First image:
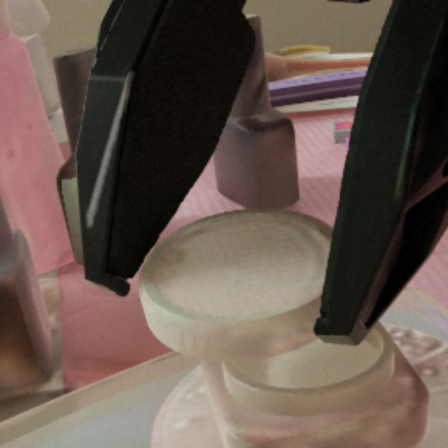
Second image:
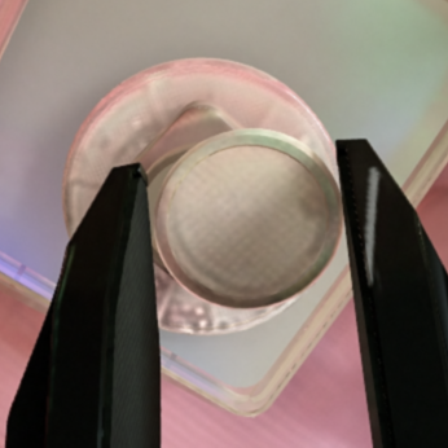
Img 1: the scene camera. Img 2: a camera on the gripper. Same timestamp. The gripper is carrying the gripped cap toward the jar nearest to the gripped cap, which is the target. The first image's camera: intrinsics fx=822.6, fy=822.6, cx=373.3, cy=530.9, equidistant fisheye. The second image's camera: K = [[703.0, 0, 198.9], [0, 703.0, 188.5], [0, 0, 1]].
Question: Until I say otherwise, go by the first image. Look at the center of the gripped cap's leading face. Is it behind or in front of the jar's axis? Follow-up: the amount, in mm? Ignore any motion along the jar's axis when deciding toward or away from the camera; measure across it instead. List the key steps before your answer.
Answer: The first image: leading end at [248, 295], jar at [306, 347]
The second image: leading end at [249, 216], jar at [202, 212]
Let g be the gap along the axis, d the offset away from the first image's camera, and s the offset to the right in the first image
s ≈ -7.7 mm
In the first image it looks 8.9 mm out along the axis: 0.86 g + 0.51 d + 0.02 s = 8.9
In the second image it looks 7.9 mm across the axis (right is positive): 0.63 d - 0.78 s = 7.9
Solving: g = 8.7 mm, d = 3.0 mm
Final answer: behind, 3.0 mm
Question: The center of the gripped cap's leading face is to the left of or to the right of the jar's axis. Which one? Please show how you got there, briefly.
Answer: Leading end at [248, 295], jar at [306, 347]
Gap along the axis ≈ 8.7 mm
Pushed straight on, it lands at [255, 344]
Its miss has a component of 50.2 px to the left
Scale that way ≈ 6.56 px/mm
Offset = 50.2 / 6.56 = 7.7 mm
Final answer: left
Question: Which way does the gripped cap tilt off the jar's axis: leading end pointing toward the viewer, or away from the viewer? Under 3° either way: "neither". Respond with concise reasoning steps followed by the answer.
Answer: If it were straight, the gripped cap would be seen about 63° from end-on
It's seen about 53° from end-on
Its tail end leans 63 - 53 = 10° toward the viewer, so its leading end points away from the viewer
Final answer: away
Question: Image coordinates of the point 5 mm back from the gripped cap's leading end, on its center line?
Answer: [244, 268]
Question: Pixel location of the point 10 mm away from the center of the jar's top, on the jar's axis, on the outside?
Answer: [300, 289]
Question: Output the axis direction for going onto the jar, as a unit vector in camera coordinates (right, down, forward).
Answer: [0.05, 0.72, 0.70]
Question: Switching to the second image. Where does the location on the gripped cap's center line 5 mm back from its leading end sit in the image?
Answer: [247, 221]
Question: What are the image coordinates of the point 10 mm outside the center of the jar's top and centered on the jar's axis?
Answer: [202, 230]
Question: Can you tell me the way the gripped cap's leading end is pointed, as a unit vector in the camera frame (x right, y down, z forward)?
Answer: [0.12, -0.14, 0.98]
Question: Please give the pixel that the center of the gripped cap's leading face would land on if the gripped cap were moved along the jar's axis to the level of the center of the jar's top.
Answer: [246, 201]
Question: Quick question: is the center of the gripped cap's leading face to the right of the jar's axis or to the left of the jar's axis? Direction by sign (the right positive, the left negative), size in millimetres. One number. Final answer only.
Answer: 8.1
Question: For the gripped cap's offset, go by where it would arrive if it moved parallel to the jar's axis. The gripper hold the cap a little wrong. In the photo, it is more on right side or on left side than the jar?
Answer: Right side
